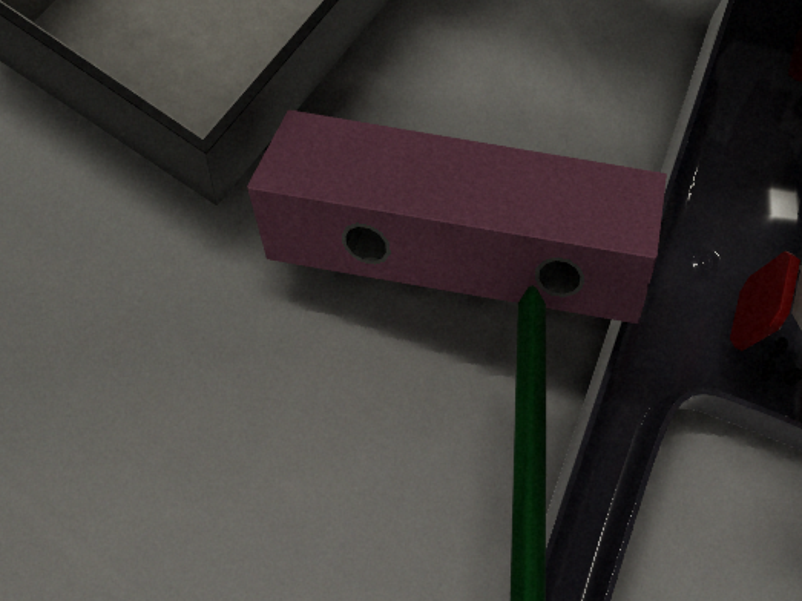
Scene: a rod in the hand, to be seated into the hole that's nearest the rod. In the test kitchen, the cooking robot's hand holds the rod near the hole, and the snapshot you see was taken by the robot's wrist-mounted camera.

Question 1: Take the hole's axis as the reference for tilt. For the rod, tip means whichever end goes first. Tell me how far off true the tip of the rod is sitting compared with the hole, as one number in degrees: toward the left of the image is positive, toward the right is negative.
9°

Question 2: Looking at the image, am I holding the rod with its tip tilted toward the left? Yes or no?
Yes

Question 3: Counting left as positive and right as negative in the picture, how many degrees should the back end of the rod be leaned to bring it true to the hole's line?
9°

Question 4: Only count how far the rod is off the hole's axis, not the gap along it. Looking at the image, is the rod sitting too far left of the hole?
Yes
